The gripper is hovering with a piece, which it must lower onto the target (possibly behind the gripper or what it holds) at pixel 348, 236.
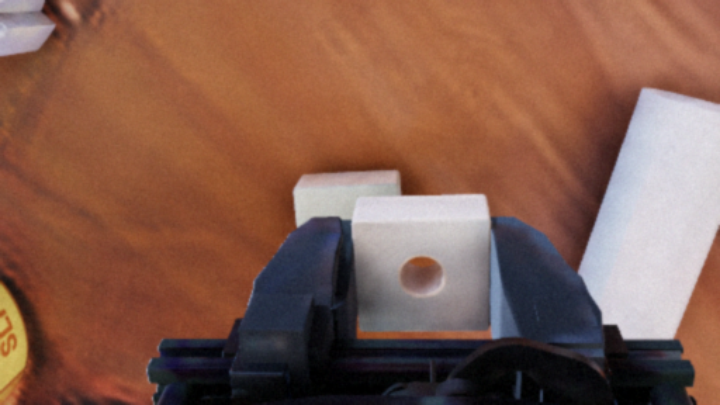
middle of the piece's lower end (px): (422, 249)
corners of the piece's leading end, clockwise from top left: (356, 196), (486, 193), (486, 300), (363, 302)
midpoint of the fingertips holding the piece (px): (422, 268)
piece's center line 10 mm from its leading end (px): (422, 268)
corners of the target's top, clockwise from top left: (291, 187), (398, 182), (404, 284), (301, 287)
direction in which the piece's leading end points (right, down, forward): [0.08, -0.39, 0.92]
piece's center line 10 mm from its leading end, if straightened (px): (422, 264)
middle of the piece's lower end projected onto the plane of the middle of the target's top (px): (422, 220)
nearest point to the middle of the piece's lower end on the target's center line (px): (340, 267)

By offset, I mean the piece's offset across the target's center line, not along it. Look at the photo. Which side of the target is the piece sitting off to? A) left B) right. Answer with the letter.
B

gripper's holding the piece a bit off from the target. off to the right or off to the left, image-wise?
to the right

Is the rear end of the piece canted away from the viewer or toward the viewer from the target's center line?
away

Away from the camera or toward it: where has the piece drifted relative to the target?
Toward it

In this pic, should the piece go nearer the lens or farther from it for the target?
Farther
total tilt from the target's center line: 6°
